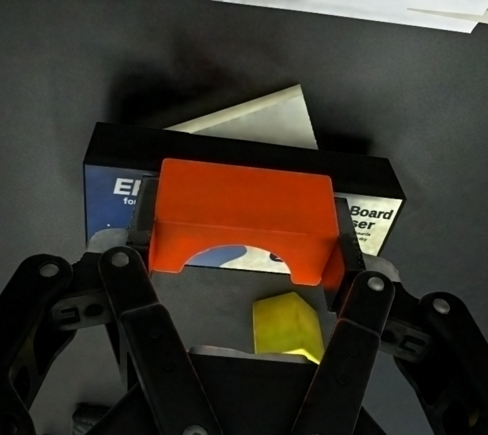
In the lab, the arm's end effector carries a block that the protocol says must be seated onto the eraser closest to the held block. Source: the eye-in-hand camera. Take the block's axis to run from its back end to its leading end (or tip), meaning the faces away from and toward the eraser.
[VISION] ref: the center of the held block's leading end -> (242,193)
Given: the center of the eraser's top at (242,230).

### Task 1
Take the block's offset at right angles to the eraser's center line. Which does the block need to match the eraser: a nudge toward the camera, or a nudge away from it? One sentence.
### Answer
It needs a nudge away from the camera.

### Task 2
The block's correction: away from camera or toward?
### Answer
Away from the camera.

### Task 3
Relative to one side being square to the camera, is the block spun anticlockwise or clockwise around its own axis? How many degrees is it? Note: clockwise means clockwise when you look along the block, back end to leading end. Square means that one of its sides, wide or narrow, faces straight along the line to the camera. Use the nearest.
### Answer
7 deg clockwise

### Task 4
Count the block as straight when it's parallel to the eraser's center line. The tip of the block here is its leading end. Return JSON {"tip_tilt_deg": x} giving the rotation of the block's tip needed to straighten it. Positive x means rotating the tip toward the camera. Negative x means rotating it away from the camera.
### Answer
{"tip_tilt_deg": -7}

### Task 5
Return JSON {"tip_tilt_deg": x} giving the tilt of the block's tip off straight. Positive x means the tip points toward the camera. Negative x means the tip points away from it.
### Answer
{"tip_tilt_deg": 7}

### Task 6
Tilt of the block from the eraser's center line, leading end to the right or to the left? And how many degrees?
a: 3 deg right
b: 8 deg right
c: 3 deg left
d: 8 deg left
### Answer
a

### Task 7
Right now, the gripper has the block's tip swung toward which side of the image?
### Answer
Right

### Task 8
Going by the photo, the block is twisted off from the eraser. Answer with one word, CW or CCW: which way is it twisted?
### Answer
CCW

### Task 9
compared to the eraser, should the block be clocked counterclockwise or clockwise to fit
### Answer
clockwise

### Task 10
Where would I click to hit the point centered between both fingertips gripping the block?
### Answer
(243,197)

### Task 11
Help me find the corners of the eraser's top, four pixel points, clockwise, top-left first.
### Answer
(82,162), (411,198), (369,283), (86,259)

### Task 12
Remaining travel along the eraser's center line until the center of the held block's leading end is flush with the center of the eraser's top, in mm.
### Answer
5 mm

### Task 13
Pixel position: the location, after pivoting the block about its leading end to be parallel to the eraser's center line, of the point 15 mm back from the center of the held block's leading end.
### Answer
(244,219)

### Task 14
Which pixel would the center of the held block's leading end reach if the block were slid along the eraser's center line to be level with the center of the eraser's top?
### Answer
(242,184)
